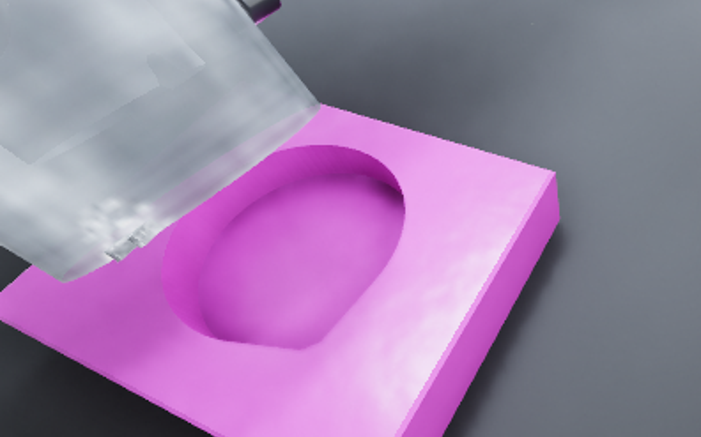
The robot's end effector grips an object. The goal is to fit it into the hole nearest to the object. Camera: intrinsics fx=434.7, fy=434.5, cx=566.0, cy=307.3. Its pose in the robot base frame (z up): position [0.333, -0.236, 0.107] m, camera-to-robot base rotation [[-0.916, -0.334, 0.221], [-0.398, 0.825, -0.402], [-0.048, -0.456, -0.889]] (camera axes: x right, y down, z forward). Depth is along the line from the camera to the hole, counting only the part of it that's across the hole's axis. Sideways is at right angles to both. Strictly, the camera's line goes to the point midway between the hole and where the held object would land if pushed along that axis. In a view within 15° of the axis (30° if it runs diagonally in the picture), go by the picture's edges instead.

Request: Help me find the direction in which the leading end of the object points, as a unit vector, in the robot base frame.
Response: [-0.45, 0.12, -0.88]
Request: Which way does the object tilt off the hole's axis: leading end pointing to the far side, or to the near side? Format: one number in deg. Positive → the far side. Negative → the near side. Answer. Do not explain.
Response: -28
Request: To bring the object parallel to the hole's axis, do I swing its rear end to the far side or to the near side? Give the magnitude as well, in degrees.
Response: 28° to the near side
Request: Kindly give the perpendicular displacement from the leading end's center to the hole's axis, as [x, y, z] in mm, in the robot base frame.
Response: [-2.7, -4.2, 0.0]
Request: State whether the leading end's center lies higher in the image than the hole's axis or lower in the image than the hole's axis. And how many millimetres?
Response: 4.7 mm lower
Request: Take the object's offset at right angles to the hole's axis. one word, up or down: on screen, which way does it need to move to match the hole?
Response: up
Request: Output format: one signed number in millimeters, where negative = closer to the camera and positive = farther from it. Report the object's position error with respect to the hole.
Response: 1.4
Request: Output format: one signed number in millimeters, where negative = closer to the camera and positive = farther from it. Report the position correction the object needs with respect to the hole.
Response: -1.4
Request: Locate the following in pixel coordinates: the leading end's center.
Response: [198, 185]
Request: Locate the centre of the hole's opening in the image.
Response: [286, 237]
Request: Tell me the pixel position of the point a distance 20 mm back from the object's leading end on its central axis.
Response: [91, 92]
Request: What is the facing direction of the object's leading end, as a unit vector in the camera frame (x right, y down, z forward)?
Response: [0.41, 0.66, 0.64]
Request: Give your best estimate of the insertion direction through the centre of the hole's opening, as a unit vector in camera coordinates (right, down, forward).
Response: [0.05, 0.46, 0.89]
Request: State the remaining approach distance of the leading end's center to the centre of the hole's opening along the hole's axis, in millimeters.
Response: 21.9 mm
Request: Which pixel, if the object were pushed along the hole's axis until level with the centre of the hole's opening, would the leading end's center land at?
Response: [267, 247]
